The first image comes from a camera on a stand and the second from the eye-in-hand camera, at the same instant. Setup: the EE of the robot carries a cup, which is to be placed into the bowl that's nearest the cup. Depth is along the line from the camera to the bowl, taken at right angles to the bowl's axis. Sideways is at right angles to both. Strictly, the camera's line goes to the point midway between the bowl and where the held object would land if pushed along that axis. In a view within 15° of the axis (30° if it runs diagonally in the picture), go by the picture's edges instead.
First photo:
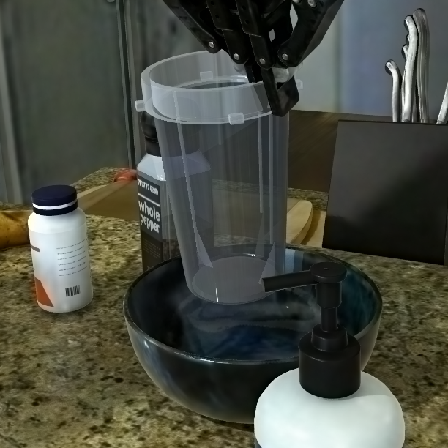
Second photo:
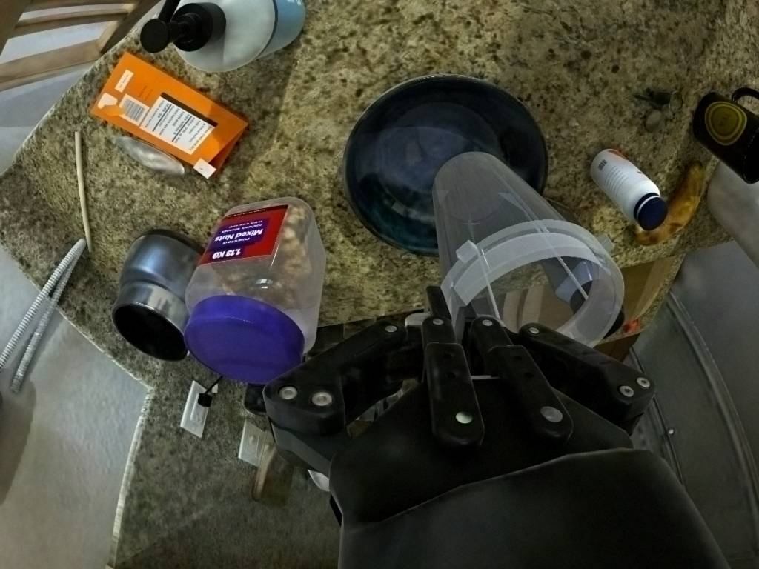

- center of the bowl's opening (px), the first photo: (250, 295)
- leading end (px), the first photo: (235, 279)
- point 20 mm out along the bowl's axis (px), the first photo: (249, 269)
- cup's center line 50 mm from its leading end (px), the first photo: (230, 218)
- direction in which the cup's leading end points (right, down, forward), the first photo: [0.09, 0.92, 0.38]
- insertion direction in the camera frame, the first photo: [0.05, 0.95, 0.31]
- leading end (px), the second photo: (472, 189)
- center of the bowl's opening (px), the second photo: (451, 178)
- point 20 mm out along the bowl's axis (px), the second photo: (455, 190)
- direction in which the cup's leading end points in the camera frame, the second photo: [0.00, -0.66, 0.75]
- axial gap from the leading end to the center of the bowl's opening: 3.8 mm
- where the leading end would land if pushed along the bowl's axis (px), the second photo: (471, 187)
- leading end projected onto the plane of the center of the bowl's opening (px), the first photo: (235, 284)

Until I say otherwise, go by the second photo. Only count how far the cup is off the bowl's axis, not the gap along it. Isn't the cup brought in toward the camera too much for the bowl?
No

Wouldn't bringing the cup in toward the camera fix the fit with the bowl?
Yes

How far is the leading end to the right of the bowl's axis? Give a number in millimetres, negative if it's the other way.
13.5

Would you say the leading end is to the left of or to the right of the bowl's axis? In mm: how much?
right, 13.5 mm

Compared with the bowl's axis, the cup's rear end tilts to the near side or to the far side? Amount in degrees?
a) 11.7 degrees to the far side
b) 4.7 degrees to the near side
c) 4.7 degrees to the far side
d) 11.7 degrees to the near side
b

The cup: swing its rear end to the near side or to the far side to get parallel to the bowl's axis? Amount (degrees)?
far side, 4.7 degrees

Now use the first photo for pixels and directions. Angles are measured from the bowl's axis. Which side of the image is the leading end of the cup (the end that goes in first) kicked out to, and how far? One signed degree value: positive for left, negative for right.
-2.3°

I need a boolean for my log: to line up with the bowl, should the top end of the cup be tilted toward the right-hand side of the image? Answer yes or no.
yes
